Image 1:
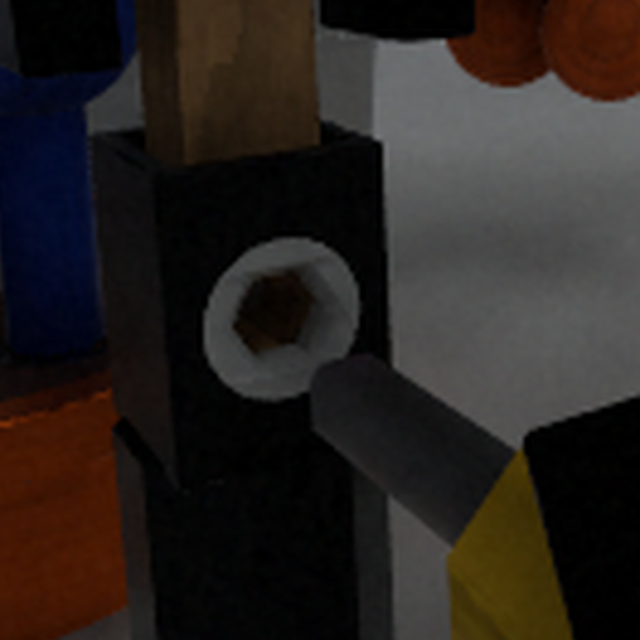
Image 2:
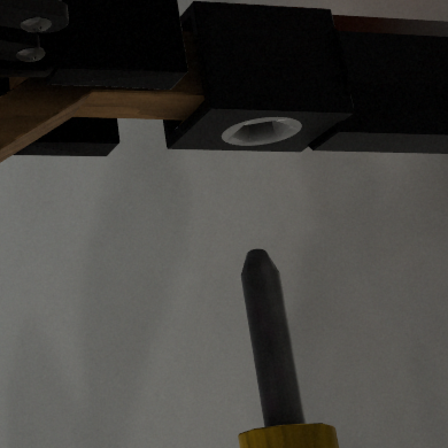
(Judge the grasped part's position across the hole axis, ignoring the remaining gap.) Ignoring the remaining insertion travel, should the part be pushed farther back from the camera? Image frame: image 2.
No.
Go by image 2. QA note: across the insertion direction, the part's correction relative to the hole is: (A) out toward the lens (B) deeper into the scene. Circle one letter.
A
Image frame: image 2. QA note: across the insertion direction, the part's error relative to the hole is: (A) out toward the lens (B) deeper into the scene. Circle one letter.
B
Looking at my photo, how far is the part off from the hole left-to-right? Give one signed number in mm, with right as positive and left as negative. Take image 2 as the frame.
-4.5 mm
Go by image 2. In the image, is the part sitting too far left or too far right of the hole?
Left
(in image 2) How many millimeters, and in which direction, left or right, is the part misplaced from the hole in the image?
4.5 mm, left
